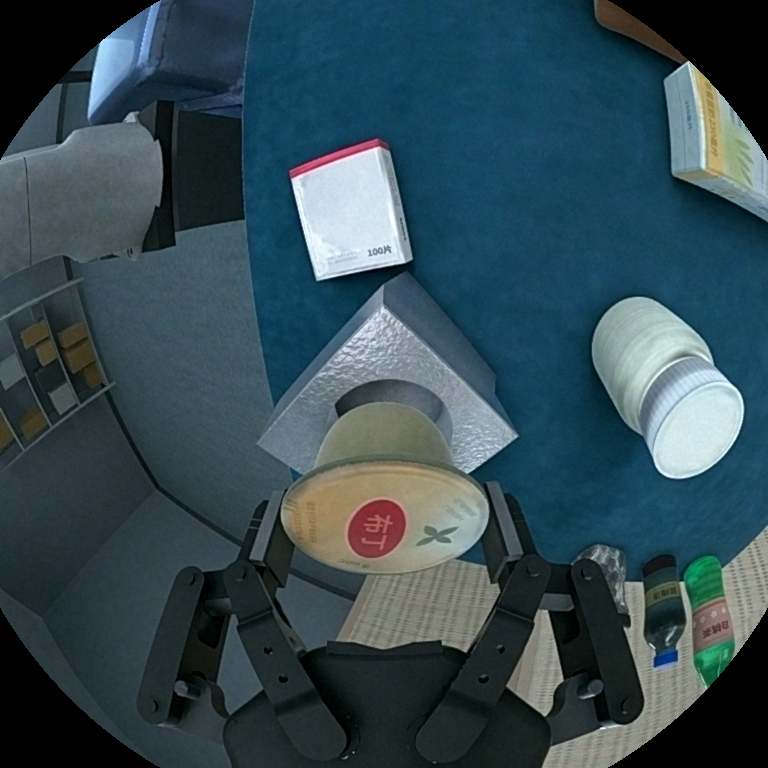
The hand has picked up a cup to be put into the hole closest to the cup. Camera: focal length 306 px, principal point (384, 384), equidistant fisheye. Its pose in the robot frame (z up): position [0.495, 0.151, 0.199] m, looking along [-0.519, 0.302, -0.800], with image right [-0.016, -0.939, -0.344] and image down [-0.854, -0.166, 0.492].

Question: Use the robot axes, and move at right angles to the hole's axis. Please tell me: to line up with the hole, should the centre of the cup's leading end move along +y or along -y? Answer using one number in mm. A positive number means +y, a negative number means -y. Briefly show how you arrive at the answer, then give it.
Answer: Move right ≈ 2.7 mm, along [-0.01, -0.94, -0.34]
Move to the far side ≈ -2.7 mm, along [-1.00, -0.01, 0.05]
y: 2.7 × -0.94 + -2.7 × -0.01 = -2.5 mm
Answer: -2.5
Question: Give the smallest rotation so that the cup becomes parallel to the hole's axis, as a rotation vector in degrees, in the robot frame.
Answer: [-1, 1, 1]
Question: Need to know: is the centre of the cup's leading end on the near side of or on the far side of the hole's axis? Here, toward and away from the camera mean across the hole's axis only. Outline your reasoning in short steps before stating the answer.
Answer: Leading end at (384, 446), hole at (389, 435)
Gap along the axis ≈ 4.8 mm
Pushed straight in, it lands at (384, 440)
Its miss has a component of 4.2 px to the far side
Scale that way ≈ 1.58 px/mm
Offset = 4.2 / 1.58 = 2.7 mm
Answer: far side
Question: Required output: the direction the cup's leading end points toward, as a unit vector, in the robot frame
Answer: [-0.03, 0.35, -0.94]
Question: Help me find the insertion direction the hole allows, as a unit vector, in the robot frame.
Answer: [-0.05, 0.34, -0.94]
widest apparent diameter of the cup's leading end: 110 px
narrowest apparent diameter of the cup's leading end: 82 px
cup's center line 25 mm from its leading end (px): (384, 484)
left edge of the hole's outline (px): (326, 435)
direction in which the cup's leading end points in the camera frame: [-0.01, -0.50, 0.87]
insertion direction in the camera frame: [0.00, -0.47, 0.88]
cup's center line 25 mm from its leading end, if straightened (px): (383, 483)
